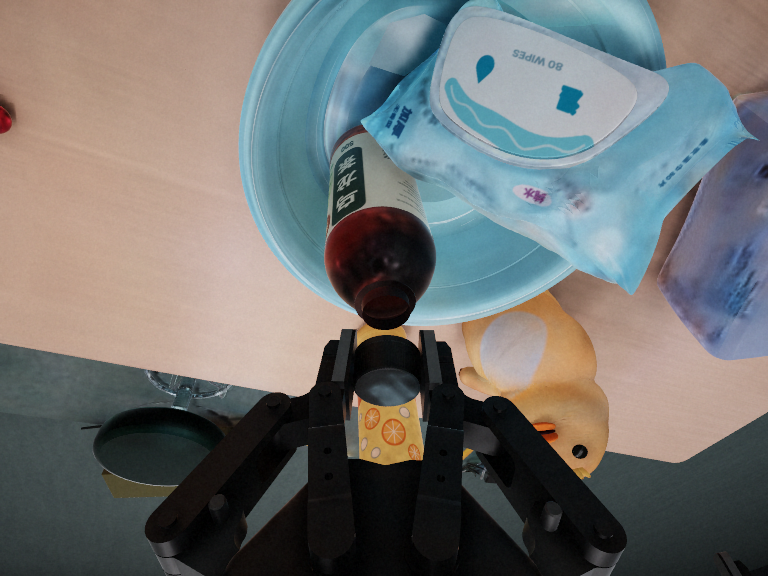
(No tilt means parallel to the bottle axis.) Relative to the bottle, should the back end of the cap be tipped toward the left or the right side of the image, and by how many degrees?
Toward the right side, 5 degrees

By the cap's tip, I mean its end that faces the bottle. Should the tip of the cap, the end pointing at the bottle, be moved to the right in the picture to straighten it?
No

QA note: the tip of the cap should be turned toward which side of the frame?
Left

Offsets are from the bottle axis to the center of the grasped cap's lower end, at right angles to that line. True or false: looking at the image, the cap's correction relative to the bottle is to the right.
True

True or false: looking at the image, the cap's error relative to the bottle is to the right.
False

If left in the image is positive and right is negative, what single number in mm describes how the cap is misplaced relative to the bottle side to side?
+2.0 mm

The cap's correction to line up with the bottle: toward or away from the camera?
Toward

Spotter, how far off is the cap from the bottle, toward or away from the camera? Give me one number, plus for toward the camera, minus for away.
-1.5 mm
